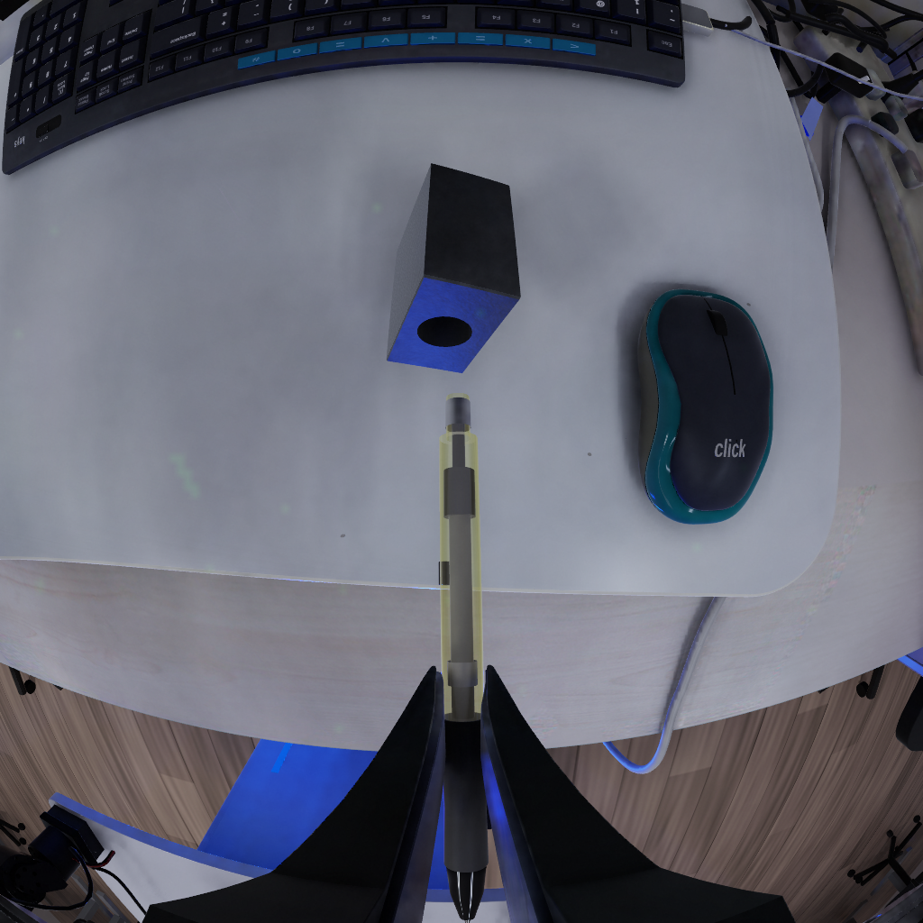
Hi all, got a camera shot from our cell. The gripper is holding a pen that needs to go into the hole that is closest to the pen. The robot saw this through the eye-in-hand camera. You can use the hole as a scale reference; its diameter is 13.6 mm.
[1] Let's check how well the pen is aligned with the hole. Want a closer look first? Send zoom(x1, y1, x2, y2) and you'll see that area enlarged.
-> zoom(340, 300, 610, 570)
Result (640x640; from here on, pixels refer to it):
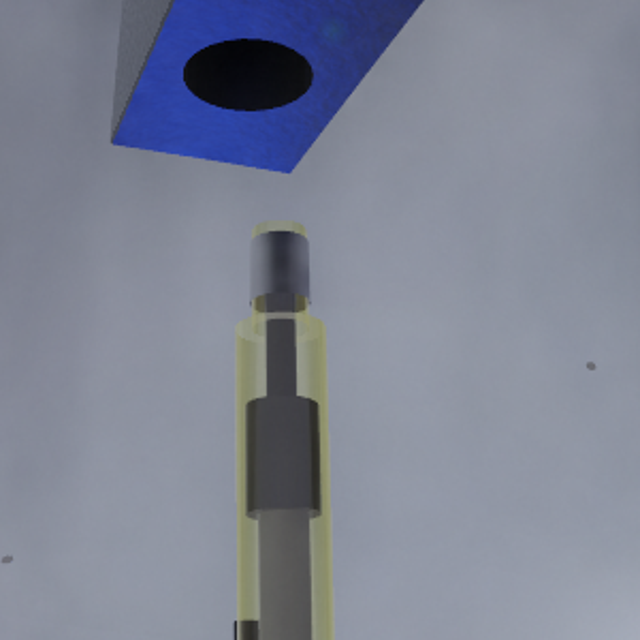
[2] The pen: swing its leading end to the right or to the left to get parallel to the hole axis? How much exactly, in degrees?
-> Right, 1°
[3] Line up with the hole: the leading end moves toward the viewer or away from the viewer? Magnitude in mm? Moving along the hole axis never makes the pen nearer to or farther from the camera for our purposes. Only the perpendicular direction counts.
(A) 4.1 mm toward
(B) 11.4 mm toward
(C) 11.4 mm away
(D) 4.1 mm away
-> B
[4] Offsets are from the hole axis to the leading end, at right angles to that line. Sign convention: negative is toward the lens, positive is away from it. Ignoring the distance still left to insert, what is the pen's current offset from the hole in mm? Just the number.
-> 11.4
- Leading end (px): (279, 231)
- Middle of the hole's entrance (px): (248, 76)
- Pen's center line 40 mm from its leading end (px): (285, 604)
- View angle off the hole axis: 56°
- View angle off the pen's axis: 64°
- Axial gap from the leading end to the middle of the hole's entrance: 12.6 mm
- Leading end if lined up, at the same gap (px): (246, 181)
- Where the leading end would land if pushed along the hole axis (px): (279, 132)
